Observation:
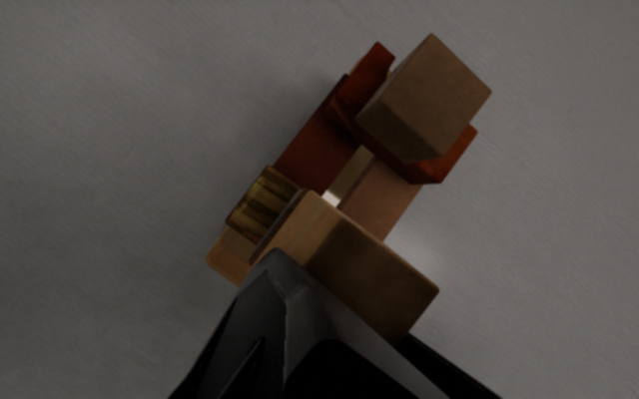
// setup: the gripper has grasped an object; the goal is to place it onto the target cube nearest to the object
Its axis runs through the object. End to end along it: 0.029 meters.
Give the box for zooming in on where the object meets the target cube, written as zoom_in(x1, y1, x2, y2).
zoom_in(220, 170, 430, 380)
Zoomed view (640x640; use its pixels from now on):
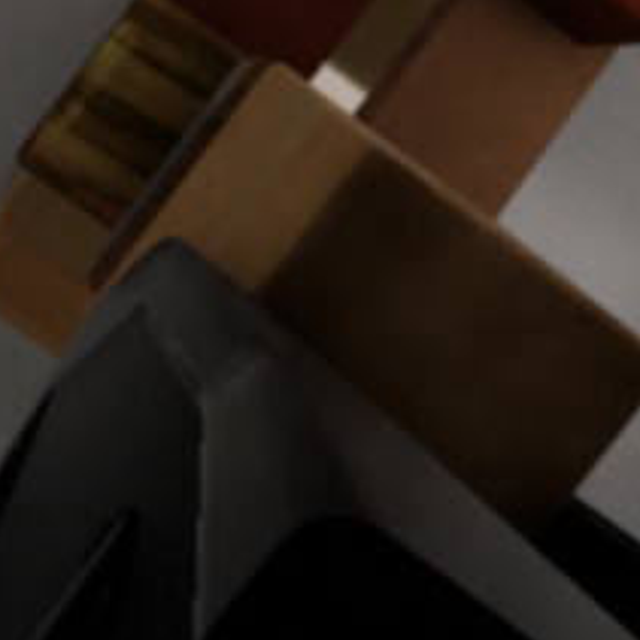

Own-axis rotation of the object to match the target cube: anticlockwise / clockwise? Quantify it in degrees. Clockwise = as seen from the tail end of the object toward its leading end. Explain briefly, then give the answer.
Across its leading end, its midline runs from (208, 385) to (391, 144)
Matched to the target cube, that would run from (206, 384) to (393, 145)
So it's rolled about 1° anticlockwise
Final answer: 1 deg clockwise

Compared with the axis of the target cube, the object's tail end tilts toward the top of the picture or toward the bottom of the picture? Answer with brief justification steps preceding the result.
Leading end at (299, 265)
20 mm back along its center line: (360, 370)
If it were straight, that would be at (334, 319)
The difference has a component of 54.1 px toward the bottom of the picture
At about 13.49 px/mm, that's 54.1 / 13.49 = 4.0 mm
Its tail end leans asin(4.0 / 20) = 12° that way, so its leading end points toward the top of the picture
Final answer: down

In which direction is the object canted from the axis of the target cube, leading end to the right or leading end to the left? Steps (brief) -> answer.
Leading end at (299, 265)
20 mm back along its center line: (360, 370)
If it were straight, that would be at (334, 319)
The difference has a component of 27.5 px to the right
At about 13.33 px/mm, that's 27.5 / 13.33 = 2.1 mm
Its tail end leans asin(2.1 / 20) = 6° that way, so its leading end points to the left
Final answer: left

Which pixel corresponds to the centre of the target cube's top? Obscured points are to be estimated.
(286, 251)

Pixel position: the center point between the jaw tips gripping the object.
(337, 330)

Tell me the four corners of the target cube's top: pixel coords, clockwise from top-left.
(258, 50), (480, 219), (314, 450), (80, 285)

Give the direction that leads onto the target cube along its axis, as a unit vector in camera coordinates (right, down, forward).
[-0.13, -0.01, 0.99]

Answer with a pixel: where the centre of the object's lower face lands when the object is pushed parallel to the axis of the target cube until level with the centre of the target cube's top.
(291, 253)
